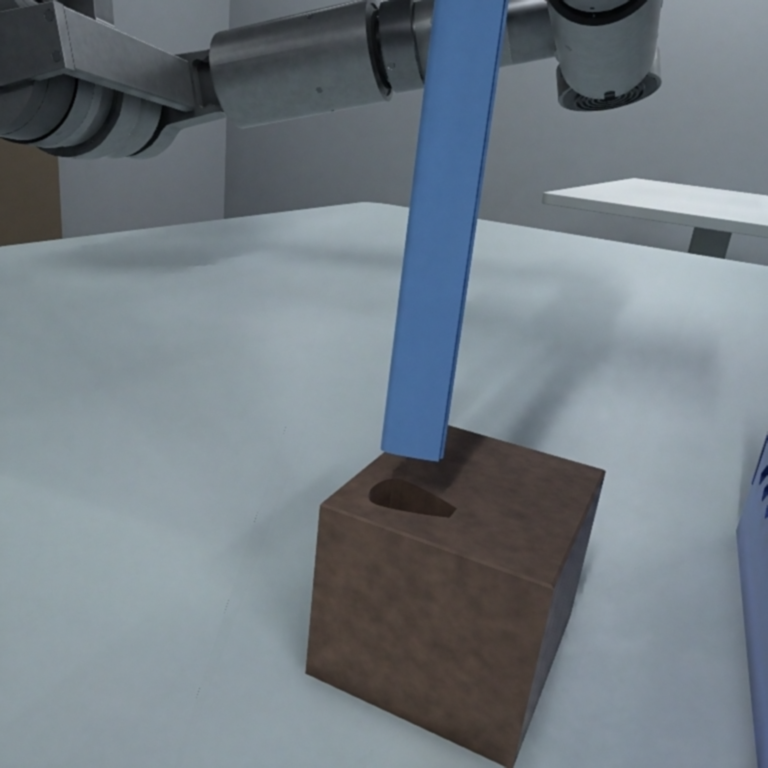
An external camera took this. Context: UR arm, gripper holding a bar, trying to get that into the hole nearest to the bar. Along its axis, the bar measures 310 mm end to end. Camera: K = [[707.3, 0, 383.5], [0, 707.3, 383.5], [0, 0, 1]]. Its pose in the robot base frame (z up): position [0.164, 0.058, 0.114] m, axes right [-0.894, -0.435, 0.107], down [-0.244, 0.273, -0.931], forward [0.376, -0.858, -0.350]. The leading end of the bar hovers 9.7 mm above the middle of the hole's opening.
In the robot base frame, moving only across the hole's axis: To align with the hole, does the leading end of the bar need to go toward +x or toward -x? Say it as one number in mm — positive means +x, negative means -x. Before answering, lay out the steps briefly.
Move to the right ≈ 1.5 mm, along [-0.94, -0.35, 0.00]
Move further from the camera ≈ -1.6 mm, along [0.35, -0.94, 0.00]
x: 1.5 × -0.94 + -1.6 × 0.35 = -2.0 mm
Final answer: -2.0
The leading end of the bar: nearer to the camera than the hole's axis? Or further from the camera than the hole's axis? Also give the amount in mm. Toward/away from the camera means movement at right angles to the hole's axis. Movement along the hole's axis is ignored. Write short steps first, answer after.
Bottom at x=411, y=452, hole at x=412, y=499
Gap along the axis ≈ 9.7 mm
Pushed straight in, it lands at x=405, y=494
Its miss has a component of 3.7 px further from the camera
Scale that way ≈ 2.41 px/mm
Offset = 3.7 / 2.41 = 1.5 mm
Final answer: 1.5 mm further
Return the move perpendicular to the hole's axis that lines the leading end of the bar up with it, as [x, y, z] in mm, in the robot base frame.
[-2.0, 0.9, 0.0]
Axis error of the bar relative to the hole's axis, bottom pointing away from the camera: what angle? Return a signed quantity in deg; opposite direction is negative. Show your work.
If it were straight, the bar would be seen about 64° from end-on
It's seen about 71° from end-on
Its top leans 71 - 64 = 7° further from the camera, so its bottom points nearer to the camera
Final answer: -7
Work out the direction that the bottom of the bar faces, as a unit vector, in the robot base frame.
[-0.05, 0.12, -0.99]
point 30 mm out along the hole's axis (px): x=431, y=360
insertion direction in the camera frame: [-0.11, 0.93, 0.35]
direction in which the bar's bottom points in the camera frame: [-0.12, 0.97, 0.23]
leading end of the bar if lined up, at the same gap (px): x=418, y=456
